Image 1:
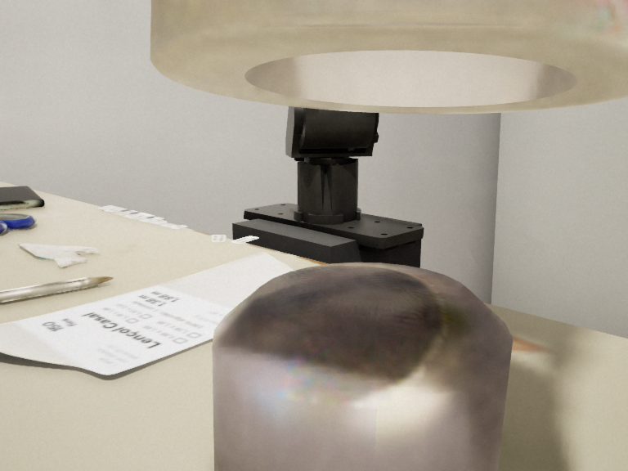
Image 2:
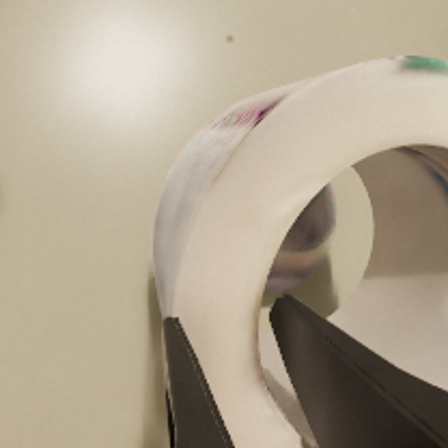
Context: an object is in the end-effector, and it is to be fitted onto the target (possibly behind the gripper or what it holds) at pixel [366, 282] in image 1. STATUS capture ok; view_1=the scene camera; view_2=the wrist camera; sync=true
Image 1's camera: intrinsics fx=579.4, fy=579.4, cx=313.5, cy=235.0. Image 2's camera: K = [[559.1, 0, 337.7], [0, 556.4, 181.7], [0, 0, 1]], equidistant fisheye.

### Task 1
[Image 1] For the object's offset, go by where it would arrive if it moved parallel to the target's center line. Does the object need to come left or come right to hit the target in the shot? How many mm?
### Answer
Left, 8.1 mm
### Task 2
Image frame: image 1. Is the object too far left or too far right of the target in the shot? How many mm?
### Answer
Right, 8.1 mm
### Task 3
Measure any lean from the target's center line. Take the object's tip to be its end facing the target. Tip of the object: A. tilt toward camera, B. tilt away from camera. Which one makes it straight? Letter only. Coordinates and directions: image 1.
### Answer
B
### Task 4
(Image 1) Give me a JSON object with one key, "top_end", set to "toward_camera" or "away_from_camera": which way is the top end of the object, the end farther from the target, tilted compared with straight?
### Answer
{"top_end": "away_from_camera"}
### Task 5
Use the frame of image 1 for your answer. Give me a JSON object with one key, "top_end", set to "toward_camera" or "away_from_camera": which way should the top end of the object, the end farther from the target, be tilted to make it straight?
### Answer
{"top_end": "toward_camera"}
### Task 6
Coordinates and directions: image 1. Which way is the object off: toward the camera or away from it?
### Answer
Away from the camera, 6.5 mm.
